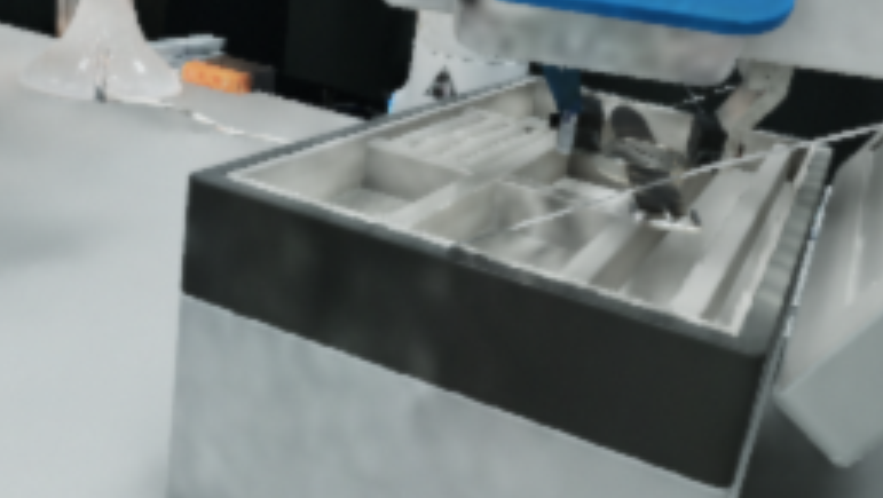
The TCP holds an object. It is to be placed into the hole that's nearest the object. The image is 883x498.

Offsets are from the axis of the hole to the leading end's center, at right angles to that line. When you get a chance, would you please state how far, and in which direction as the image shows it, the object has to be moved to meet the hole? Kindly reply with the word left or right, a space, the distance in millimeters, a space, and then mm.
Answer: left 15.3 mm
